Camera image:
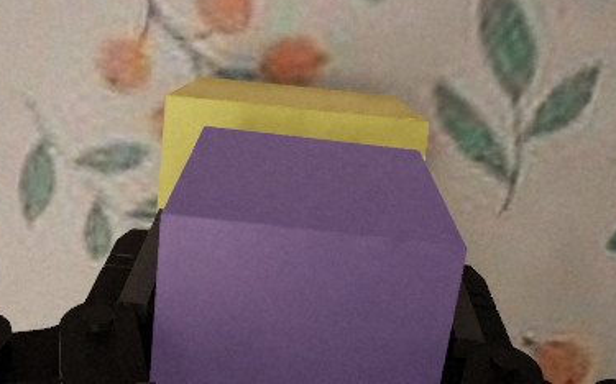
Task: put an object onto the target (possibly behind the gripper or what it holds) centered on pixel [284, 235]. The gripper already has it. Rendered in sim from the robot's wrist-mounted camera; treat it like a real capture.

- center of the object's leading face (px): (299, 236)
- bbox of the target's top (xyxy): [144, 93, 431, 370]
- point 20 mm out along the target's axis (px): (284, 259)
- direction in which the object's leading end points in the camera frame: [0.02, -0.28, 0.96]
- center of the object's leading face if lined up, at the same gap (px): (284, 260)
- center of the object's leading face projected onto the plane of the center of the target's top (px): (298, 214)

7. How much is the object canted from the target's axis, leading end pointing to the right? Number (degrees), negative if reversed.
1.1

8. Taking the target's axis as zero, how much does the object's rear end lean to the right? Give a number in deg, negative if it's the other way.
-1.1

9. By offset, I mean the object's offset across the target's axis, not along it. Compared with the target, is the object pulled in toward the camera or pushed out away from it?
Pulled in

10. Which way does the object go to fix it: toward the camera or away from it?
Away from the camera, 6 mm.

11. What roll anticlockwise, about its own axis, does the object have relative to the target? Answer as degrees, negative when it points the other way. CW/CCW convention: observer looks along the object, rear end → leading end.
-0.8

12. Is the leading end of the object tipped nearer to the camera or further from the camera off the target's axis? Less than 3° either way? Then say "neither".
nearer

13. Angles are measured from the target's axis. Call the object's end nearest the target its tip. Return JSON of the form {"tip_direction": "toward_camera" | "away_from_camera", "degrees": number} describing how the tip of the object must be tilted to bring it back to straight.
{"tip_direction": "away_from_camera", "degrees": 8.7}
